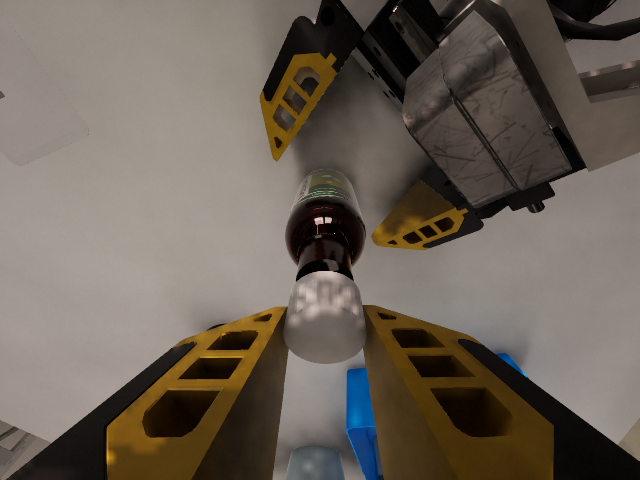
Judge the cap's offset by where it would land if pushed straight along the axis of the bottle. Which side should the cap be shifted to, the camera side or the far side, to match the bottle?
The camera side, 2.7 mm.
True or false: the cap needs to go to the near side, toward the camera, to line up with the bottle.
True
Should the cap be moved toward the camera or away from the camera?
toward the camera
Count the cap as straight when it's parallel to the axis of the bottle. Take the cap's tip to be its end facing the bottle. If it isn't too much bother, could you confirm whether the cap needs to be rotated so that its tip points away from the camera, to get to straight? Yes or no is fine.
No
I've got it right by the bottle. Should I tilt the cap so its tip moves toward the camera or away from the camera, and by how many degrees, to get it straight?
Tip toward the camera, 2°
